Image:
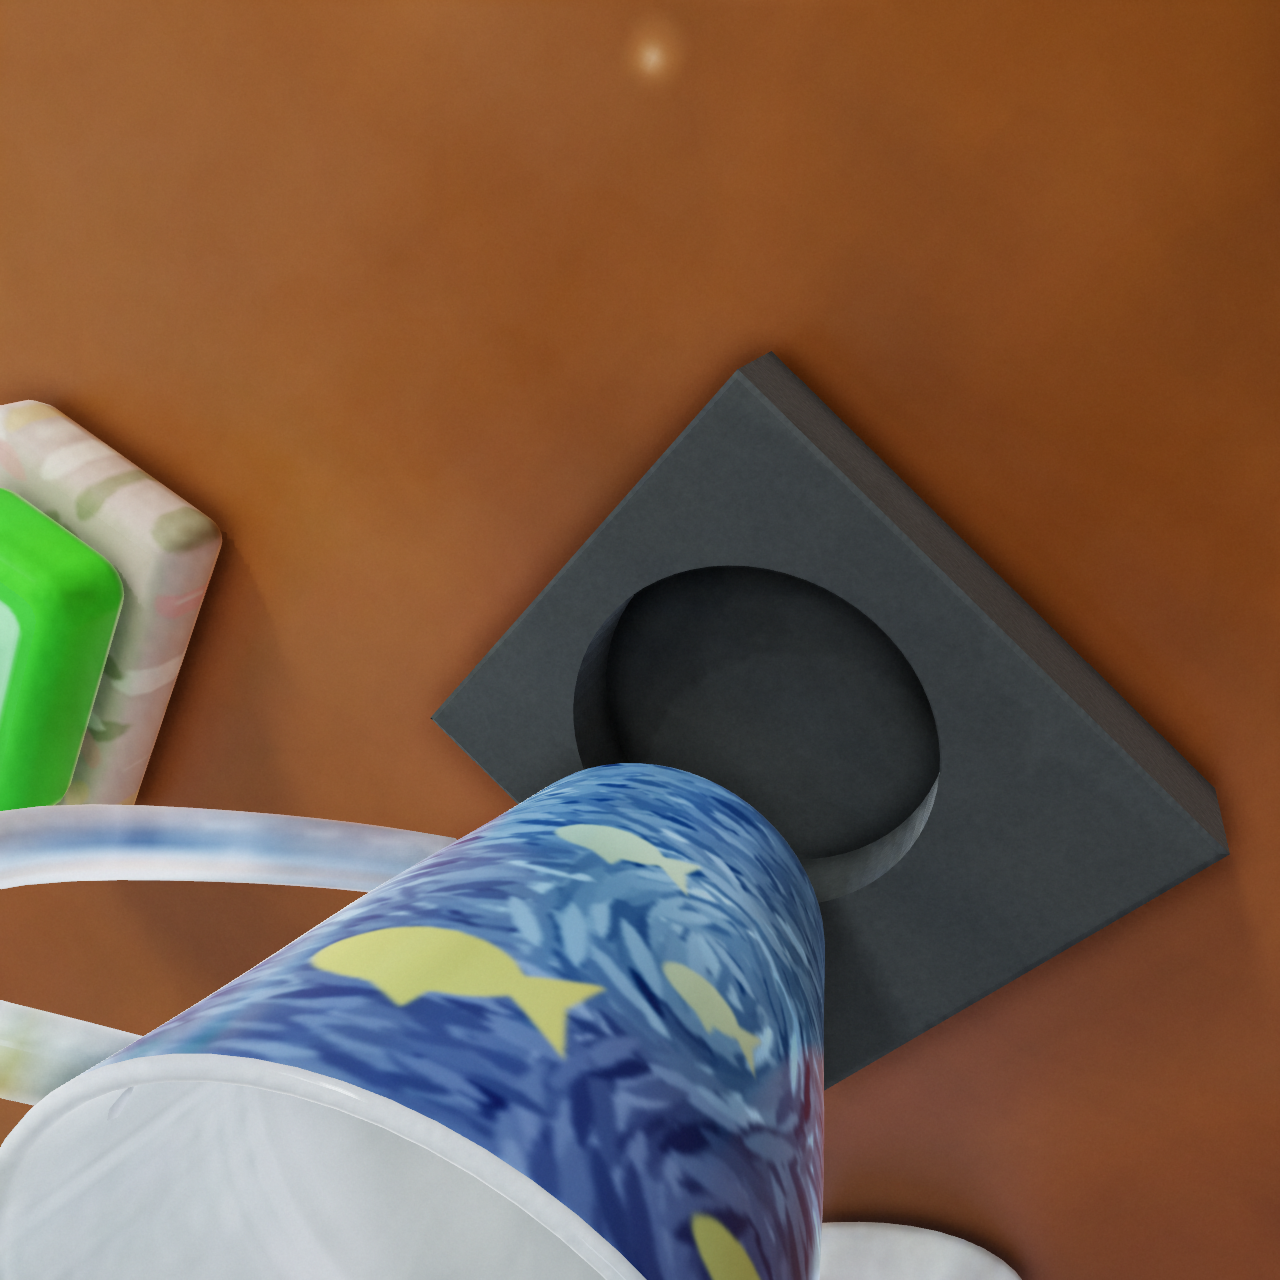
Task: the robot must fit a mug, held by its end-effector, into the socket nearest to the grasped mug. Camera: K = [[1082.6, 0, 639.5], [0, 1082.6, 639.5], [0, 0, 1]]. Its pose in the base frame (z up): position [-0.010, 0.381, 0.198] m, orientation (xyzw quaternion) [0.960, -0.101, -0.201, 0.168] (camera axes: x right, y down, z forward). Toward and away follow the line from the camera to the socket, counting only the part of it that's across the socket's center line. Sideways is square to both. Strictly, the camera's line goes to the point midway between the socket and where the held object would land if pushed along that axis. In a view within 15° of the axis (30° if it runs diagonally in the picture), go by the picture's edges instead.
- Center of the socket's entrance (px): (745, 745)
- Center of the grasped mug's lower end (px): (658, 912)
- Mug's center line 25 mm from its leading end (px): (614, 988)
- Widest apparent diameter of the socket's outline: 380 px
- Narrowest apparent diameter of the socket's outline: 322 px
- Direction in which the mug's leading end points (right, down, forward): [0.32, -0.30, 0.90]
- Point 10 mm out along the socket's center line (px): (730, 770)
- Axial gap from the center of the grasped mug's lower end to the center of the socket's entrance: 12.5 mm
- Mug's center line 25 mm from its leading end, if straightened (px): (609, 996)
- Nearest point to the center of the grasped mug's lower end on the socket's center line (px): (726, 776)
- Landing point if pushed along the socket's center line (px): (678, 877)
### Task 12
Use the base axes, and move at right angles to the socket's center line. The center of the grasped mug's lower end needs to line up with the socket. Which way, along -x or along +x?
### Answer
+x
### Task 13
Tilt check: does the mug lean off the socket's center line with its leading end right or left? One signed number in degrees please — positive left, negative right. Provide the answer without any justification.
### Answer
0
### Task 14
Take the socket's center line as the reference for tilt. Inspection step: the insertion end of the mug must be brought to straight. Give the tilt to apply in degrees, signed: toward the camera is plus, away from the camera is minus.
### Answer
5°
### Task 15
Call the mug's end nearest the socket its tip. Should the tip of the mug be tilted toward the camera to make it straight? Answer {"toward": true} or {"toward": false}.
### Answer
{"toward": true}
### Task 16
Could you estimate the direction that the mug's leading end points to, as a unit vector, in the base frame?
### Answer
[-0.05, -0.06, -1.00]
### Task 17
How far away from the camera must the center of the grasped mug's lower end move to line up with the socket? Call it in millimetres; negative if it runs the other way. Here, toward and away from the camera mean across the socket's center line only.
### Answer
-35.0
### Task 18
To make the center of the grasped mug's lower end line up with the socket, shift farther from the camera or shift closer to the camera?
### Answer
Closer
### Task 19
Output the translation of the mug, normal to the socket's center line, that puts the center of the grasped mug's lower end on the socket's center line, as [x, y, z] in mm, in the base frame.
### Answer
[21.3, 27.8, 0.0]
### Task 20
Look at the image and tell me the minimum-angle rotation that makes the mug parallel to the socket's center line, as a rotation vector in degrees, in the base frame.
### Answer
[4, -3, 0]
